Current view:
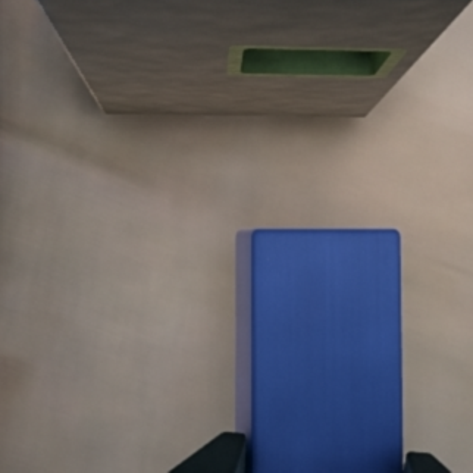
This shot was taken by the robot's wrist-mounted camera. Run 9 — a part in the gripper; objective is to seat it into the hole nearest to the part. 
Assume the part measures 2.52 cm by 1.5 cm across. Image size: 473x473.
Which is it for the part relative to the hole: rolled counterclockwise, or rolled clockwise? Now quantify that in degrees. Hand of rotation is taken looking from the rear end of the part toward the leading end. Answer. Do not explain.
10° clockwise

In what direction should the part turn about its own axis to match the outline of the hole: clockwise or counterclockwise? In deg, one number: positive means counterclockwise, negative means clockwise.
10

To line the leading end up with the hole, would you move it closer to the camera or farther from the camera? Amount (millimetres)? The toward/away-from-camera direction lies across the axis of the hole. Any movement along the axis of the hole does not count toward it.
6.7 mm farther

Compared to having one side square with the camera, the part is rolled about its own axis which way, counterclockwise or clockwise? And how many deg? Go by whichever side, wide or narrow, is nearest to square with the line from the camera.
17° clockwise
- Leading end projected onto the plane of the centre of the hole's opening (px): [313, 52]
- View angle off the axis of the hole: 74°
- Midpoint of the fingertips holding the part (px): [324, 457]
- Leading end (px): [315, 228]

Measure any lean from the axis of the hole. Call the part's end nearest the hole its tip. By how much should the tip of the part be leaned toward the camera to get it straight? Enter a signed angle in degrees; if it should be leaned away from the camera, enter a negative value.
-4°

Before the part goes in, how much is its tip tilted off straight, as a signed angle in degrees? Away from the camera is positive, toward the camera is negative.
-4°

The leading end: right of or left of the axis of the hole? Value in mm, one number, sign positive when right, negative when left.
0.2
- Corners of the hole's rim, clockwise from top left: [243, 48], [392, 51], [373, 75], [239, 73]
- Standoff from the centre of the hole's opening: 30.8 mm
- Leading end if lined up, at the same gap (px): [314, 231]
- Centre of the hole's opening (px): [312, 62]
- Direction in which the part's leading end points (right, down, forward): [0.00, -1.00, 0.07]
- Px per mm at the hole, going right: 5.5
